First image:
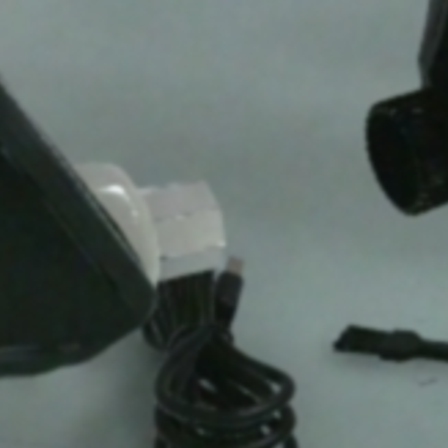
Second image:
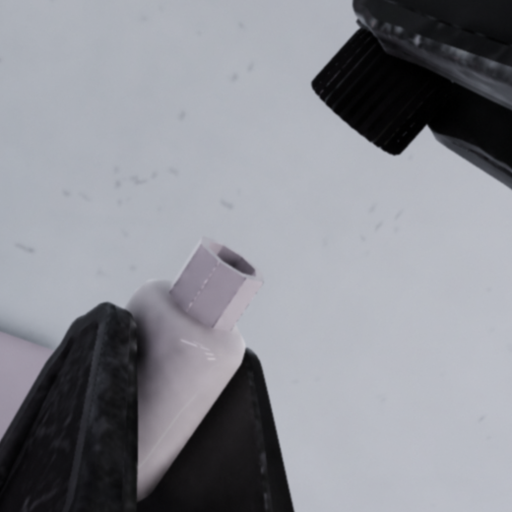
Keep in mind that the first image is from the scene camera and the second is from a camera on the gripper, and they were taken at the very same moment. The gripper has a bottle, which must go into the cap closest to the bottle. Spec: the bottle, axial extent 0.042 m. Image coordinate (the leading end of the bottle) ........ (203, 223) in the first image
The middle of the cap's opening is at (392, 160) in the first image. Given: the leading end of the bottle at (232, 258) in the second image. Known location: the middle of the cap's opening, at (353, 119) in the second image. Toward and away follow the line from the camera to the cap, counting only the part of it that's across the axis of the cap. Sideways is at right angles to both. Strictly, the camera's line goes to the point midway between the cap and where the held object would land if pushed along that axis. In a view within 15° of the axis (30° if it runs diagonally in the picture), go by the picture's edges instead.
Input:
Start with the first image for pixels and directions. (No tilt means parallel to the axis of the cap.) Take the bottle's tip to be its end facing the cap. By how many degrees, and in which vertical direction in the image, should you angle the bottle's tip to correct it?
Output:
6° up
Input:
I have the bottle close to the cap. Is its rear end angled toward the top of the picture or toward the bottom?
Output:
Top
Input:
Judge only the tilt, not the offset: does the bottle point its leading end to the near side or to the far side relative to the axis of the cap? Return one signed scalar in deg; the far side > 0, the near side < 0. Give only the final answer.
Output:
8
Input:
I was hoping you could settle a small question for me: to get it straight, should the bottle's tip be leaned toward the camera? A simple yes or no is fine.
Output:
Yes
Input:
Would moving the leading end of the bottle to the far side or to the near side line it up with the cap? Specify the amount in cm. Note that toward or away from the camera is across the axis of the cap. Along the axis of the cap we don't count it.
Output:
0.04 cm to the far side
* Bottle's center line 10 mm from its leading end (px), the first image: (130, 238)
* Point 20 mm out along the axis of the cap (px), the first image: (257, 207)
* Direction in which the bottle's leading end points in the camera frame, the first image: [0.86, -0.19, 0.47]
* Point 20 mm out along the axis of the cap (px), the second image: (262, 220)
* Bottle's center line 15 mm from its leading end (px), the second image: (181, 335)
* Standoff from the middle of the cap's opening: 2.77 cm
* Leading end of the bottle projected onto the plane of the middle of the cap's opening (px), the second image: (355, 121)
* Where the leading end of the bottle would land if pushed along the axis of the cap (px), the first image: (393, 158)
